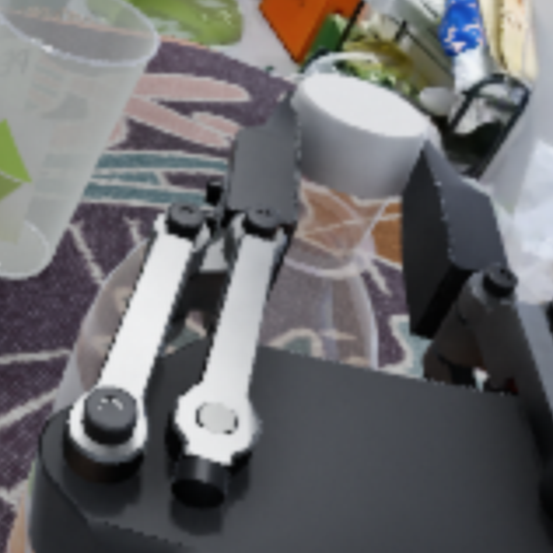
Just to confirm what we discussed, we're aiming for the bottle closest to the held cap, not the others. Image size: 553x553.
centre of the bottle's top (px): [310, 218]
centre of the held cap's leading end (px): [342, 160]
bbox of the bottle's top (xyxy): [239, 170, 377, 270]
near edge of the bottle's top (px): [289, 255]
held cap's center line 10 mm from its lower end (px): [356, 124]
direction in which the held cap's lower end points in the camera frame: [-0.32, 0.86, 0.38]
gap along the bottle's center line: 16.5 mm
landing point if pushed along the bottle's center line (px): [313, 212]
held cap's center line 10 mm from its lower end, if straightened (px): [361, 126]
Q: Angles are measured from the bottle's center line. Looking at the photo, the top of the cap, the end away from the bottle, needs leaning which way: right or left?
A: right
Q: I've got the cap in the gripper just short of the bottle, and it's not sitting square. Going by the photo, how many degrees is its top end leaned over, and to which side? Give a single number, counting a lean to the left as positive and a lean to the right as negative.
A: 7.1°
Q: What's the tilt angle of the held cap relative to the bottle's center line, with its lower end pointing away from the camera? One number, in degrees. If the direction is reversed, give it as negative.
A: -1.3
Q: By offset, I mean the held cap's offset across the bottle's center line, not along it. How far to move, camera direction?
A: 3.2 mm toward the camera.
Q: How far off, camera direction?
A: 3.2 mm too far from the camera.
